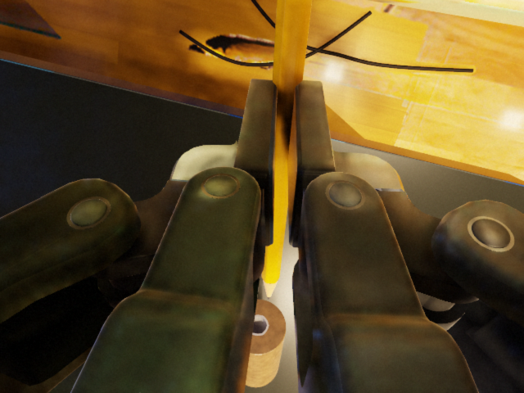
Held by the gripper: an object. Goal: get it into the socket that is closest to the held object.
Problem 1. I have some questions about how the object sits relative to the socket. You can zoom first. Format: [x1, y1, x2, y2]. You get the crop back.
[220, 230, 330, 340]
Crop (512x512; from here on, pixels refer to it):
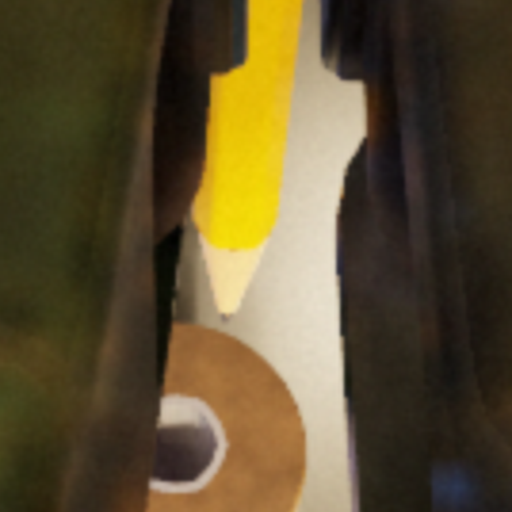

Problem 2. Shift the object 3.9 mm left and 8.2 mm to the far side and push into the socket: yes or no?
No. That move goes the wrong way. Swing the object's back end 4 deg to the near side, pivoting on its leading end. Move the object 3.9 mm left and 8.2 mm to the near side. Then guide it straight in.

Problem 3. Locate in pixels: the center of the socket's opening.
(175, 443)

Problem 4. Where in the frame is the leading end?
(225, 322)

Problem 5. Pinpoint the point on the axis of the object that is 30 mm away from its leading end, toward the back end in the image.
(242, 122)

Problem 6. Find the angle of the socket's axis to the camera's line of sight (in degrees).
24 deg

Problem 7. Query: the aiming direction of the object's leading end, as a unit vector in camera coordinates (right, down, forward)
[-0.03, 0.76, 0.65]

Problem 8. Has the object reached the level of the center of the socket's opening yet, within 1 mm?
no

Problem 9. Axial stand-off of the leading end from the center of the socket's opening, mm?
8.9 mm

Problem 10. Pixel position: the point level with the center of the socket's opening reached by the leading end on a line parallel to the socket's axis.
(221, 366)
